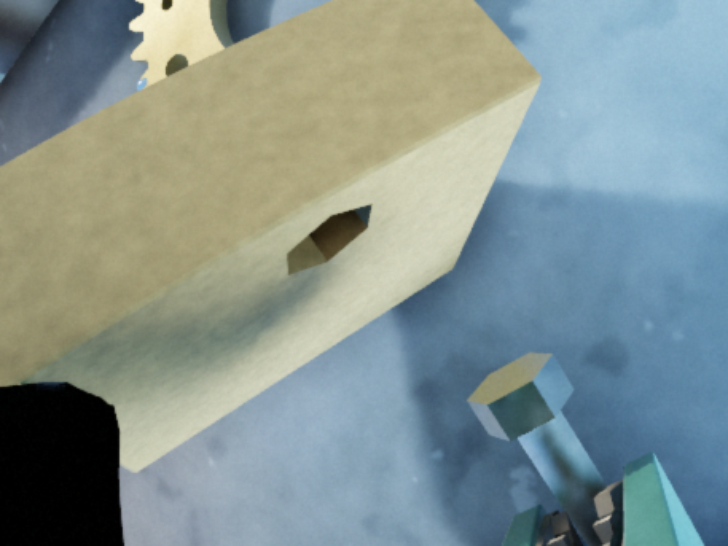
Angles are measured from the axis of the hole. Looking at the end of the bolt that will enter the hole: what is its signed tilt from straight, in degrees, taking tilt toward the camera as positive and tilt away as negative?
20.7°

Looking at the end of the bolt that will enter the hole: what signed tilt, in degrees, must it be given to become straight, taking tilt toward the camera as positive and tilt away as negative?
-20.7°

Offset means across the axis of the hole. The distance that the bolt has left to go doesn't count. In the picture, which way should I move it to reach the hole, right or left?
left
